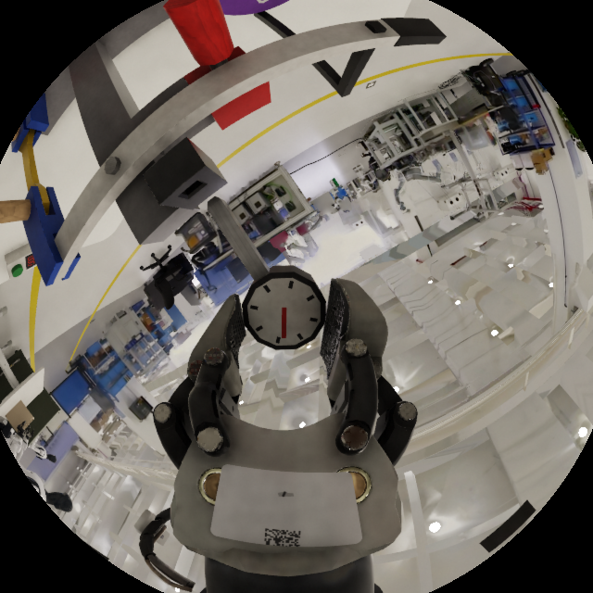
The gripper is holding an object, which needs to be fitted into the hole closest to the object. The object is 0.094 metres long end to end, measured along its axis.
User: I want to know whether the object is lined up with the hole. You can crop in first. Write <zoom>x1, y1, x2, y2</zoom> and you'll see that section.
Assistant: <zoom>150, 160, 250, 260</zoom>
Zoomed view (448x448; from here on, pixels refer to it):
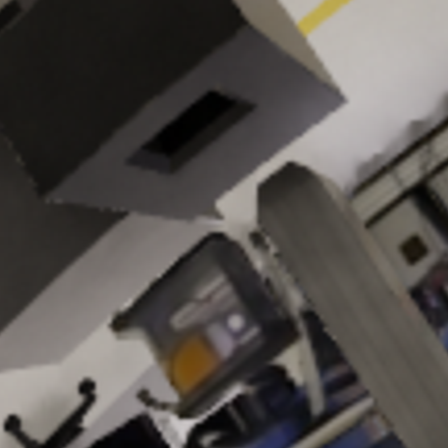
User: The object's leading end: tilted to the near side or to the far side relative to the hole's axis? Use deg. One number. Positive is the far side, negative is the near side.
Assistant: 0
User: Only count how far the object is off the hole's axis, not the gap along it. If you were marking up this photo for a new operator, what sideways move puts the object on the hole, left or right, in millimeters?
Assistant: Left, 5.8 mm
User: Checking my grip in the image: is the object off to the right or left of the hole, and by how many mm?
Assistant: Right, 5.8 mm
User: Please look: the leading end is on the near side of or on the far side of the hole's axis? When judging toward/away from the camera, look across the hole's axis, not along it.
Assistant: far side
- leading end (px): (279, 174)
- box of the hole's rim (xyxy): [128, 88, 252, 172]
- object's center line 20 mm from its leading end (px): (366, 306)
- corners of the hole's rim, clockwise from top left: (128, 160), (215, 88), (252, 108), (172, 172)
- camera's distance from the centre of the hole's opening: 12.1 cm
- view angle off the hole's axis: 68 deg
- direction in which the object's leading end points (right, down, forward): [-0.53, -0.80, -0.28]
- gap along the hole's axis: 7.9 mm
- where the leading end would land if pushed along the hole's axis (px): (247, 124)
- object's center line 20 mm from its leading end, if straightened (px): (367, 305)
